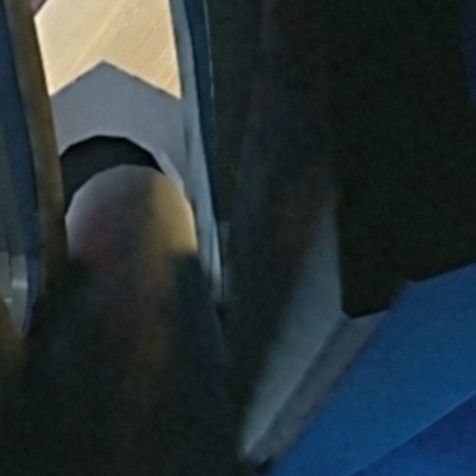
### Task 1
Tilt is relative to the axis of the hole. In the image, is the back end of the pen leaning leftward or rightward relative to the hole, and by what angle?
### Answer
Leftward, 4°
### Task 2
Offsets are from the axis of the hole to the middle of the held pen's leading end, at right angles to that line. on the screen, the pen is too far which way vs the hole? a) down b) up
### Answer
a
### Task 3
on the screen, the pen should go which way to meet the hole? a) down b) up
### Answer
b
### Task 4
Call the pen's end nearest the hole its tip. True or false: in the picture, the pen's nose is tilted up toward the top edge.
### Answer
True
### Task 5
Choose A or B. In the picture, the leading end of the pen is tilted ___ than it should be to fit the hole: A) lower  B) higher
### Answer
B
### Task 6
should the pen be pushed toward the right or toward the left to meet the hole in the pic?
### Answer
toward the left
